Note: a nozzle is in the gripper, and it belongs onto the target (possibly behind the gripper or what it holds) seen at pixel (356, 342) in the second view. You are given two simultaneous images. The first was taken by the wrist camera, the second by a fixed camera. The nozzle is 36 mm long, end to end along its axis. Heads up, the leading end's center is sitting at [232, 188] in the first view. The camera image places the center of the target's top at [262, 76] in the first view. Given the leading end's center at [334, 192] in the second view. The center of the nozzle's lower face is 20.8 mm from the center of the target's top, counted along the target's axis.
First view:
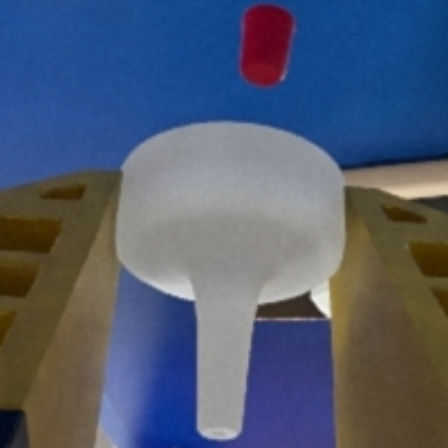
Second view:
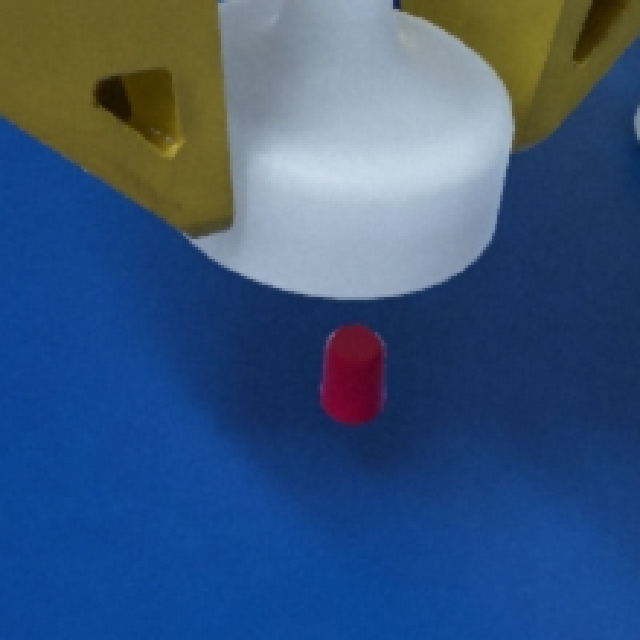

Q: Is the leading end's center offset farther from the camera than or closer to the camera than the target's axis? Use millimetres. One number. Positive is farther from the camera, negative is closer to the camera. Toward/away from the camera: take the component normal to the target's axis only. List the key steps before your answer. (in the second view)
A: The second view: leading end at [334, 192], target at [356, 342]
The first view: leading end at [232, 188], target at [262, 76]
Let g be the gap along the axis, d the offset away from the second view's camera, and s the offset to the right in the second view
s ≈ -2.9 mm
In the second view it looks 14.1 mm out along the axis: 0.67 g + 0.74 d + 0.02 s = 14.1
In the first view it looks 16.2 mm out along the axis: 0.83 g - 0.45 d + 0.33 s = 16.2
Solving: g = 20.8 mm, d = 0.3 mm
Answer: 0.3
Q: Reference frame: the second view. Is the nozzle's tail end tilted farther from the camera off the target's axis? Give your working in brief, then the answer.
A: If it were straight, the nozzle would be seen about 51° from end-on
It's seen about 57° from end-on
Its tail end leans 57 - 51 = 6° farther from the camera, so its leading end points closer to the camera
Answer: yes
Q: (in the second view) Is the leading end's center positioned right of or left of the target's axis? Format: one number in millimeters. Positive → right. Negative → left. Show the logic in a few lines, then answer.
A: Leading end at [334, 192], target at [356, 342]
Gap along the axis ≈ 20.8 mm
Pushed straight on, it lands at [331, 339]
Its miss has a component of 24.7 px left
Scale that way ≈ 8.49 px/mm
Offset = 24.7 / 8.49 = 2.9 mm
Answer: -2.9
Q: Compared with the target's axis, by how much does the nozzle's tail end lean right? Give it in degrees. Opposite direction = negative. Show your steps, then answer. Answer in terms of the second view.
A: Leading end at [334, 192]
10 mm back along its center line: [337, 88]
If it were straight, that would be at [336, 95]
The difference has a component of 0.3 px right
At about 11.59 px/mm, that's 0.3 / 11.59 = 0.0 mm
Its tail end leans asin(0.0 / 10) = 0° that way
Answer: 0
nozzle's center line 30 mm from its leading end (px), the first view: [221, 387]
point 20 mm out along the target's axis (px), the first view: [248, 190]
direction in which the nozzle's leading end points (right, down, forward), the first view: [0.03, -0.86, 0.51]
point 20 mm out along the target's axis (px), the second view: [364, 203]
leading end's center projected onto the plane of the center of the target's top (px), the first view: [248, 67]
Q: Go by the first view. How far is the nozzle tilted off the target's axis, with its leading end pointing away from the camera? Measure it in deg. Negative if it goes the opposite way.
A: 5
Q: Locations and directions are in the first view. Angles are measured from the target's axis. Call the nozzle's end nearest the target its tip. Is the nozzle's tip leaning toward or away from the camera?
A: It's leaning away from the camera.
